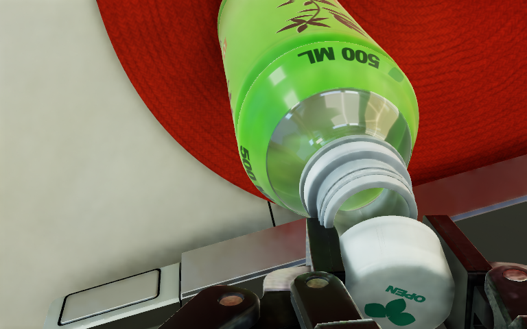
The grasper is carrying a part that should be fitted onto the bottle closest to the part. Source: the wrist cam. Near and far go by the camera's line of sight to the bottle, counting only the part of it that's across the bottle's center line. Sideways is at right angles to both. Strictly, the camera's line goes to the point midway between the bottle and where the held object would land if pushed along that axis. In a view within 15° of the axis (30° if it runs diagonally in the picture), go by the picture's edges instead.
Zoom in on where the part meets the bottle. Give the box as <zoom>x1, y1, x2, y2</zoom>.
<zoom>240, 99, 470, 329</zoom>
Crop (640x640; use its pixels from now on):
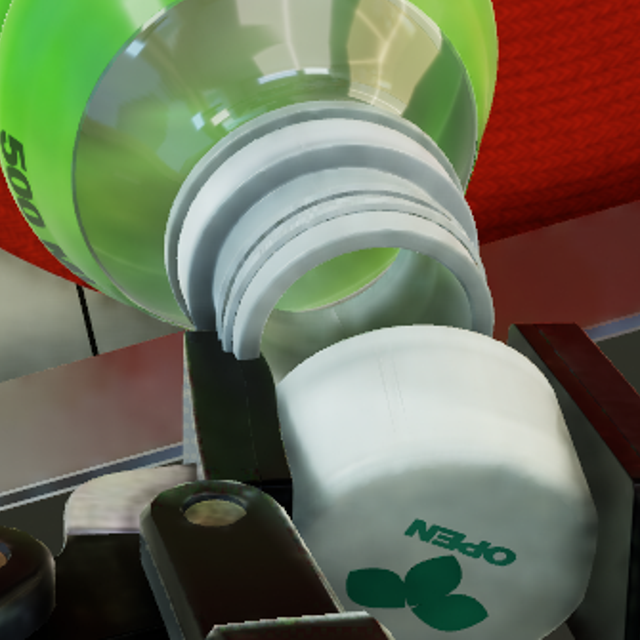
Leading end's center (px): [402, 437]
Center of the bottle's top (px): [367, 342]
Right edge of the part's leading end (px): [553, 388]
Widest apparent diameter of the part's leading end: 314 px
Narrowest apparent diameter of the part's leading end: 221 px
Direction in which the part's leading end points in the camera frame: [0.00, -0.58, 0.82]
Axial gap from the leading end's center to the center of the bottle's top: 5.1 mm
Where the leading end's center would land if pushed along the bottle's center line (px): [387, 405]
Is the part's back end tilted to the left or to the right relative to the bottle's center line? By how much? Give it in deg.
Left, 8°
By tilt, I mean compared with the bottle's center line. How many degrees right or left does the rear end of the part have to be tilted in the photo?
8° right.
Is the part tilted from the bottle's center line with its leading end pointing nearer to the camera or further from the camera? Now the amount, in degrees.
Nearer, 3°
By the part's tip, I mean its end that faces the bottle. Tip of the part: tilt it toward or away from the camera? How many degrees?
Away, 3°
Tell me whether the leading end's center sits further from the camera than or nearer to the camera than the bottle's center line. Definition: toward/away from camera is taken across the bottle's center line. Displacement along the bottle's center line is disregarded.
Further
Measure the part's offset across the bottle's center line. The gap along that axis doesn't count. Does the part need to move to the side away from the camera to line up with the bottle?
No
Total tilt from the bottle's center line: 9°
